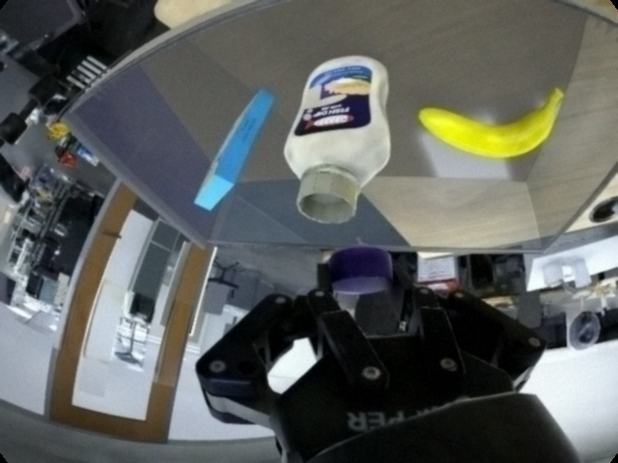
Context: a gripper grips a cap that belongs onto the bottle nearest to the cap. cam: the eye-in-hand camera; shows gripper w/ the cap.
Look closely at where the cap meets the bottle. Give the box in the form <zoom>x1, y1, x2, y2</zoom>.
<zoom>220, 120, 440, 340</zoom>
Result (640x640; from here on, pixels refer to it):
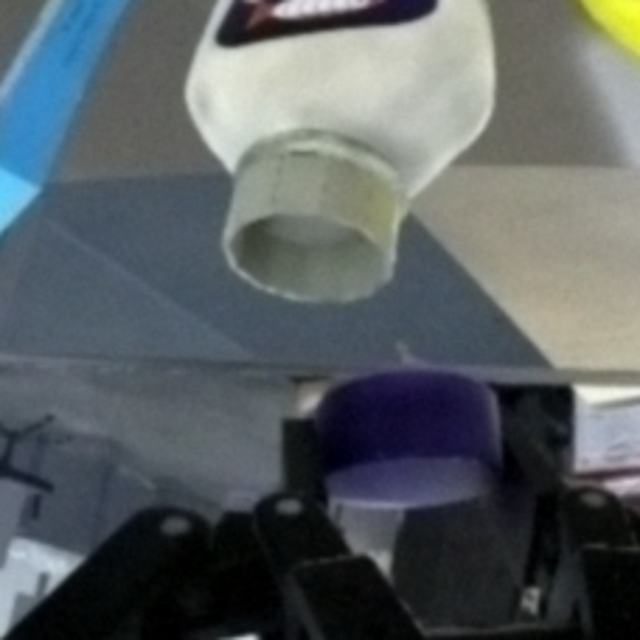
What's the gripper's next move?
Swing the cap's tail end 9° left, pivoting on its leading end. Shift the cap 24.3 mm left and 19.9 mm closer to the camera. Then push it straight on.
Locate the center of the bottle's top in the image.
[308, 261]
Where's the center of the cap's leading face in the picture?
[403, 408]
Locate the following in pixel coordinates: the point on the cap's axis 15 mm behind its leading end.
[407, 474]
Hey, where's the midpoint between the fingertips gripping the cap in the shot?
[398, 456]
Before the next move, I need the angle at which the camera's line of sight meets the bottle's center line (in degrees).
58°
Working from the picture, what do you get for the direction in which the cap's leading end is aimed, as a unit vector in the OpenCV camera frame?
[0.01, -0.89, 0.46]
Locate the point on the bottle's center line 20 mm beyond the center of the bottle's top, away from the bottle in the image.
[293, 346]
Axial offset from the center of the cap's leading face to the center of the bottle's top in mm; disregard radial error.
22.0 mm
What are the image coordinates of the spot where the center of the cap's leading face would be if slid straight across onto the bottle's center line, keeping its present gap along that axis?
[292, 355]
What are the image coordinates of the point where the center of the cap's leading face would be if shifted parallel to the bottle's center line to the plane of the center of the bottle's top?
[412, 319]
